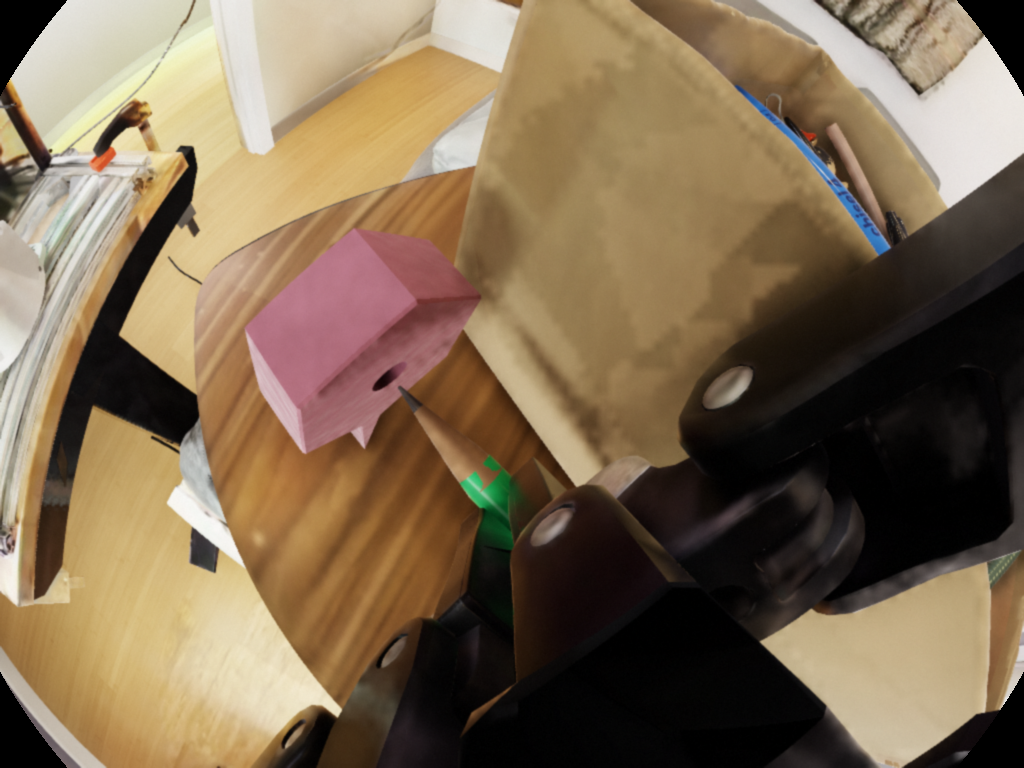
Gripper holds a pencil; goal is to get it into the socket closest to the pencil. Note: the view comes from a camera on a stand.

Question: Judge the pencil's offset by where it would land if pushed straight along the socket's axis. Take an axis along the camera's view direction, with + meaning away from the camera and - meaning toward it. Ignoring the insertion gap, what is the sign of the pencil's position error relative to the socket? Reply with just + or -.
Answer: +
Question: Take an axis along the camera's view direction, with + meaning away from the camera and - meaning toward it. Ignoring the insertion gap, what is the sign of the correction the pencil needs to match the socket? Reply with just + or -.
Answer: -
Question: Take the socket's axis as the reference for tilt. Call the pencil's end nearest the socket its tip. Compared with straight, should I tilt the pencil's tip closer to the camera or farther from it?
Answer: Farther from the camera.
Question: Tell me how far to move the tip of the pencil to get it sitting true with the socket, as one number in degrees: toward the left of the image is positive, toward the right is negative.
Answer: -2°
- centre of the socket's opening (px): (389, 376)
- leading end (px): (398, 386)
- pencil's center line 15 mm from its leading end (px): (450, 443)
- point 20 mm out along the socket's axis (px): (458, 457)
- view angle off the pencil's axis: 81 deg
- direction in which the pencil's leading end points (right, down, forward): [-0.68, -0.73, -0.02]
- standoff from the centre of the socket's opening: 0.002 m
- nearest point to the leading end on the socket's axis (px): (396, 384)
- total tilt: 5 deg
